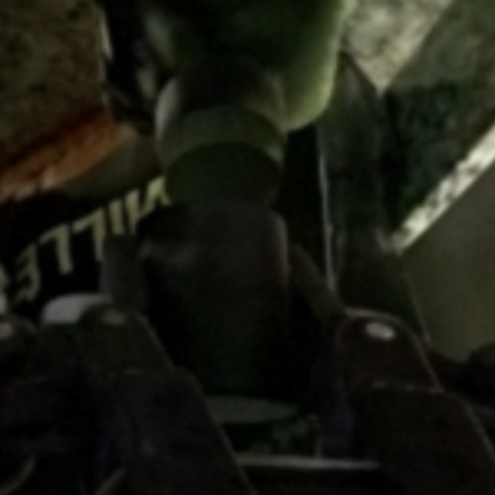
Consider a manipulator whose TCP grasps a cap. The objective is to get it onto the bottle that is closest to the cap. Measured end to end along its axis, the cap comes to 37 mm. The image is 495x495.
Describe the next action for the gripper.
Swing the cap's back end 18° towards the camera, pivoting on its leading end. Shift the cap 4 mm right and 8 mm away from the camera. Then push it straight on.
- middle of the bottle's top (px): [222, 184]
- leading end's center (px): [207, 229]
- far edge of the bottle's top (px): [223, 223]
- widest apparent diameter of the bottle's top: 120 px
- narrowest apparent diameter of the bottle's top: 80 px
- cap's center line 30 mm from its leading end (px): [212, 371]
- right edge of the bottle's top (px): [284, 182]
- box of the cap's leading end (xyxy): [134, 198, 284, 255]
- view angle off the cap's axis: 67°
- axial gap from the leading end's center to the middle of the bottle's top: 21 mm
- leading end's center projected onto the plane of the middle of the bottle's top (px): [205, 161]
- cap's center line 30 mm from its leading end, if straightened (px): [210, 352]
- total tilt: 18°
